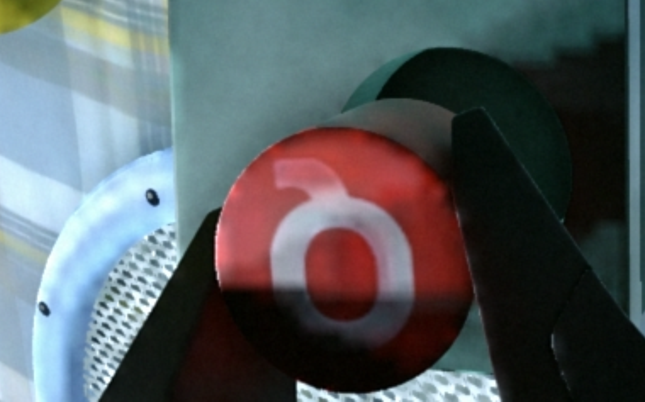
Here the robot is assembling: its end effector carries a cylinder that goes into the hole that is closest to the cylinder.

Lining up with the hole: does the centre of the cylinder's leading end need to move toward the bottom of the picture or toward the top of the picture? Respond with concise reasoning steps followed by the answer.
Leading end at (403,207), hole at (447,170)
Gap along the axis ≈ 0.7 mm
Pushed straight in, it lands at (405,206)
Its miss has a component of 38.8 px toward the bottom of the picture
Scale that way ≈ 7.46 px/mm
Offset = 38.8 / 7.46 = 5.2 mm
=> up
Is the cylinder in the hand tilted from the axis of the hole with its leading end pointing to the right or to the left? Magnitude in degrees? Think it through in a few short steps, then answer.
Leading end at (403,207)
20 mm back along its center line: (362,243)
If it were straight, that would be at (360,243)
The difference has a component of 1.2 px to the right
At about 8.33 px/mm, that's 1.2 / 8.33 = 0.1 mm
Its rear end leans asin(0.1 / 20) = 0° that way
=> 0 degrees
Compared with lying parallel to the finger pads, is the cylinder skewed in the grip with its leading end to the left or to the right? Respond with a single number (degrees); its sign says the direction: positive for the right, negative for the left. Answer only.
0
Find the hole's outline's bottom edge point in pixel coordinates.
(446,291)
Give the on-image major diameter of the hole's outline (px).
249 px
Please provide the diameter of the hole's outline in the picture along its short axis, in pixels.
237 px
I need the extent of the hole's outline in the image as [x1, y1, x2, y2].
[329, 47, 572, 292]
